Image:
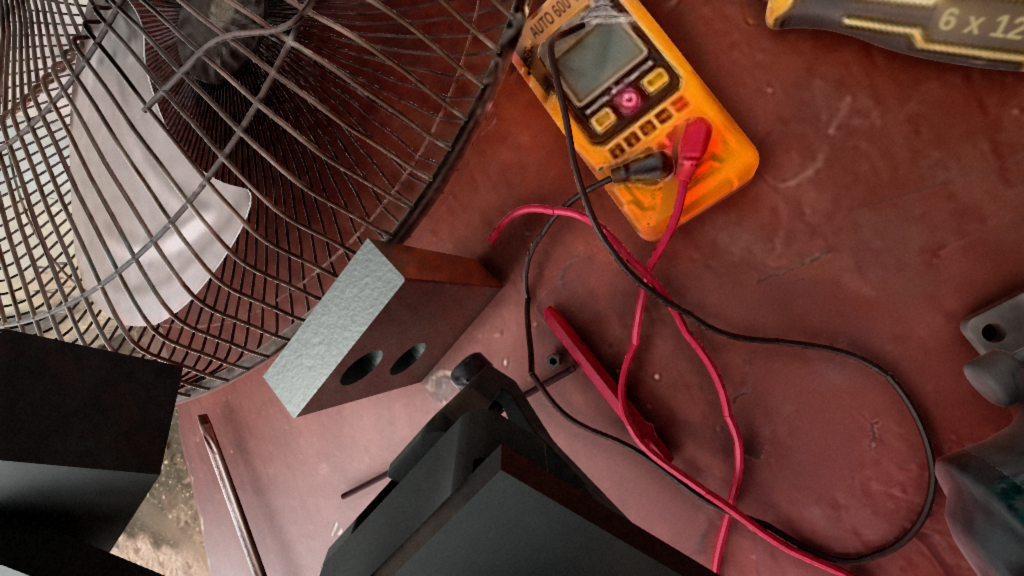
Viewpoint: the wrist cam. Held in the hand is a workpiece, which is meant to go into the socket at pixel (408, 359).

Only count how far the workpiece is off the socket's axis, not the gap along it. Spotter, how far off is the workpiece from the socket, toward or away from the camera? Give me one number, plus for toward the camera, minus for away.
+7.9 mm
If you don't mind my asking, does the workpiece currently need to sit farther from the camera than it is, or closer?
farther
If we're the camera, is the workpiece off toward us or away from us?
toward us
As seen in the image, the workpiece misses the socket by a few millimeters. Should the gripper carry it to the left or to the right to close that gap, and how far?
To the left, 15.3 mm
